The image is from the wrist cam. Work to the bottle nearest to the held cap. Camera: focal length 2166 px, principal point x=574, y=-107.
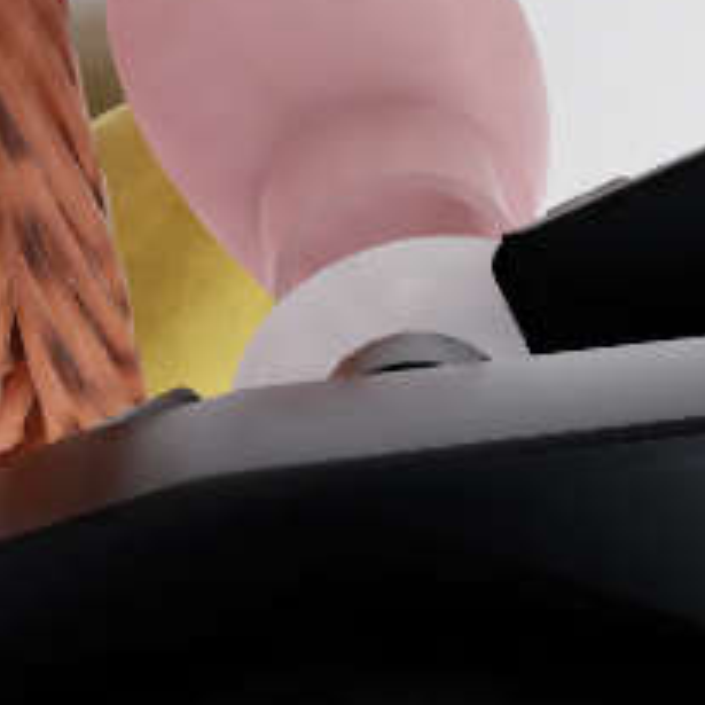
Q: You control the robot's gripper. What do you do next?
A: Tilt the held cap's tail end 3 degrees right and 4 degrees farther from the camera, pivoting on its leading end. Then push it straight on.
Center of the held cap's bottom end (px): x=429, y=395
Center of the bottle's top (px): x=397, y=272
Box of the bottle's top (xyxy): [274, 171, 517, 368]
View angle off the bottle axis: 40 degrees
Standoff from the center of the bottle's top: 14.6 mm
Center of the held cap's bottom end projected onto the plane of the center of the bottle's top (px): x=396, y=266
